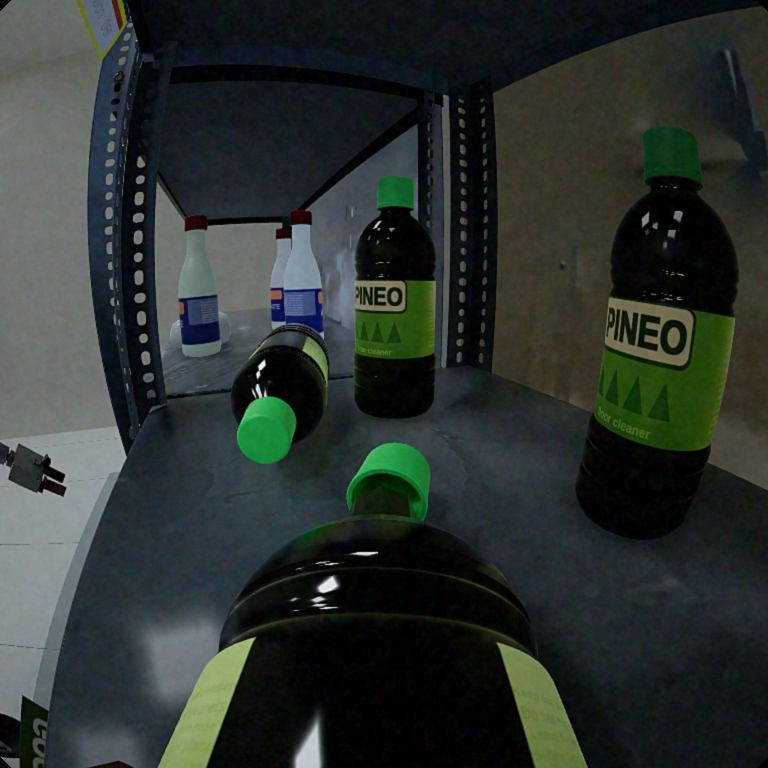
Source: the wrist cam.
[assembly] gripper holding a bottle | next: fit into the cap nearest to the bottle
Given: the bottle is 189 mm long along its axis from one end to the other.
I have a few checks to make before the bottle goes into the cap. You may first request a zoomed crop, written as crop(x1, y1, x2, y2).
crop(160, 380, 460, 680)
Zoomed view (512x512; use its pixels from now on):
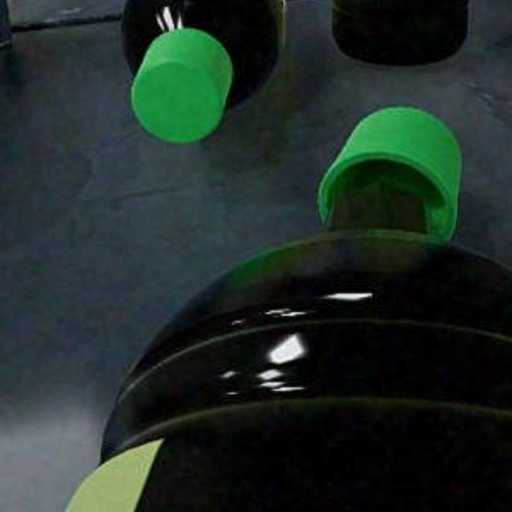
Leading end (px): [379, 233]
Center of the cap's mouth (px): [385, 211]
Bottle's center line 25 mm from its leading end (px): [377, 307]
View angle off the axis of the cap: 36°
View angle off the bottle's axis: 32°
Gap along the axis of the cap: 6 mm
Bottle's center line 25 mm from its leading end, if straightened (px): [350, 313]
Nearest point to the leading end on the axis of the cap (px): [379, 227]
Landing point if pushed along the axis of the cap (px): [384, 217]
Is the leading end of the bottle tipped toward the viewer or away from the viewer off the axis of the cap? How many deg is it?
7° away
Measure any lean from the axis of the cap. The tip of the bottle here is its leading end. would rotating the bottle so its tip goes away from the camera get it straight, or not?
no
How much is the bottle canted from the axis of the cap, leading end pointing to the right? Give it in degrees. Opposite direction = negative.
-9
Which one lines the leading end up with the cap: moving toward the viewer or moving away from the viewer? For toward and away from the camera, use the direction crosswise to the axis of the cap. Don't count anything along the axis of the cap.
Toward
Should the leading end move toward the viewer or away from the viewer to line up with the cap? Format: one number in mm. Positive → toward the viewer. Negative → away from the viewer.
2
